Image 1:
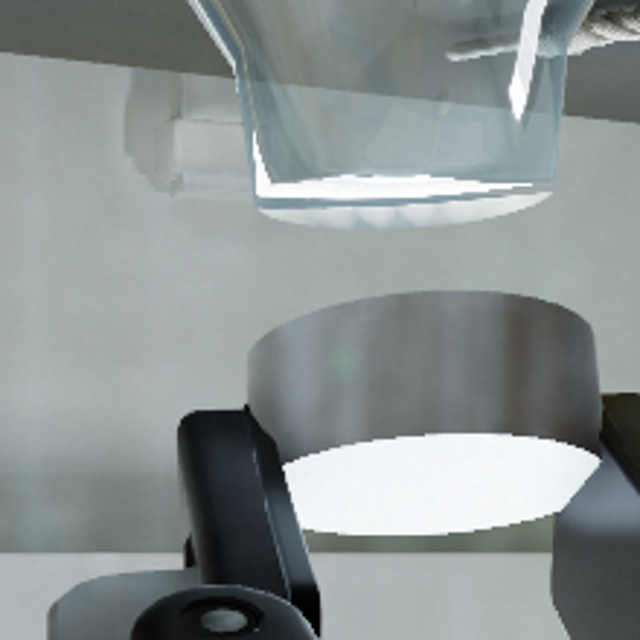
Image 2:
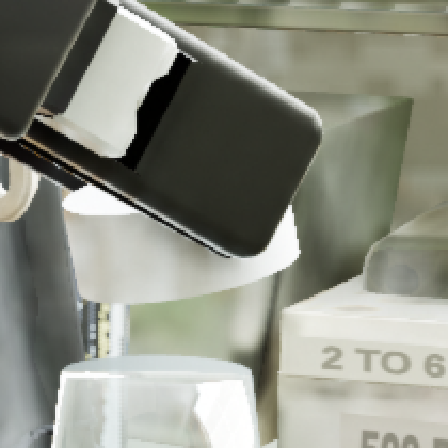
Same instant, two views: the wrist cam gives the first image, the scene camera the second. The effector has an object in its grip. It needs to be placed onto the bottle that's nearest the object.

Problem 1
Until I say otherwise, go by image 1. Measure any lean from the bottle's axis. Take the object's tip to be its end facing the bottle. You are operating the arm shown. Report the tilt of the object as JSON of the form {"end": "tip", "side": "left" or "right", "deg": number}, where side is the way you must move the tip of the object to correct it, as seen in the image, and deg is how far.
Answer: {"end": "tip", "side": "right", "deg": 1.9}

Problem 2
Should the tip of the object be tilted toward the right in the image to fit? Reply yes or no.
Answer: yes

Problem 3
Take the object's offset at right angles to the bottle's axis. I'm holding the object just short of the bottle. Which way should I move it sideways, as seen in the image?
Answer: Left.

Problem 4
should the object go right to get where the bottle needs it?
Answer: no

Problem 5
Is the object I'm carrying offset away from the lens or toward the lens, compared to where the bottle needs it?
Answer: It's offset away from the lens.

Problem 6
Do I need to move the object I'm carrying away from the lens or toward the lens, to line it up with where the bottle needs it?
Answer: I need to move it toward the lens.

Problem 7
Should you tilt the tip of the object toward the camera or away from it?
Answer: toward
